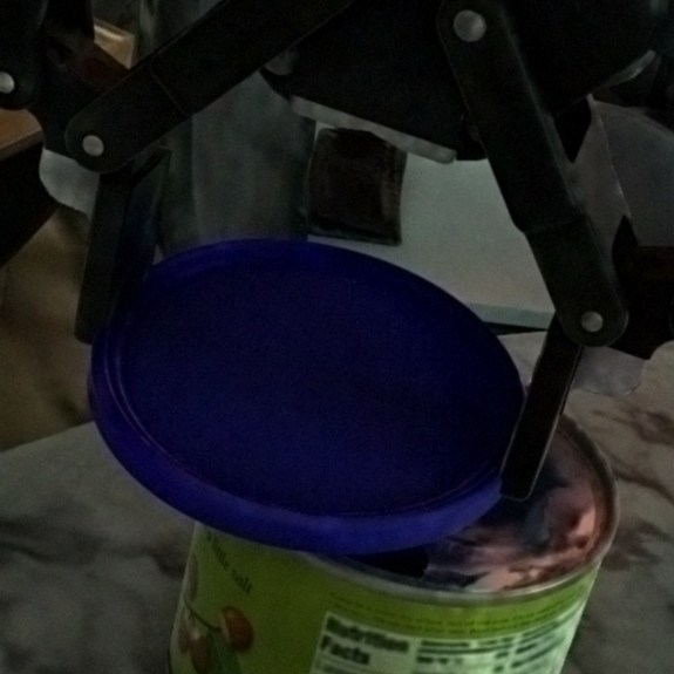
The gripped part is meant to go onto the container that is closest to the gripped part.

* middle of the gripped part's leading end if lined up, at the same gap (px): (430, 421)
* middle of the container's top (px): (420, 455)
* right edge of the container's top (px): (622, 508)
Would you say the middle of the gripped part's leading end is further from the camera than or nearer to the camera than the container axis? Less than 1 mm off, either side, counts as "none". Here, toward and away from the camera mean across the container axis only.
nearer
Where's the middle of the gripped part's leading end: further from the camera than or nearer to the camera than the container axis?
nearer
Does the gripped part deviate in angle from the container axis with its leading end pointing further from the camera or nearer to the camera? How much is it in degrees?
further, 5.6°
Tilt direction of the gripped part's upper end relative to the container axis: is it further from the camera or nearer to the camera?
nearer
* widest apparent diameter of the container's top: 419 px
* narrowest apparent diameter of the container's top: 240 px
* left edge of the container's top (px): (216, 401)
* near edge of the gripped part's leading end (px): (262, 548)
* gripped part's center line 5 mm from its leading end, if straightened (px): (314, 376)
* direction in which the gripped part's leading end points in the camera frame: [-0.23, 0.76, 0.60]
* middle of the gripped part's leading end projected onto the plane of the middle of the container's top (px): (301, 432)
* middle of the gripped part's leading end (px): (309, 397)
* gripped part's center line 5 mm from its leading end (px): (314, 378)
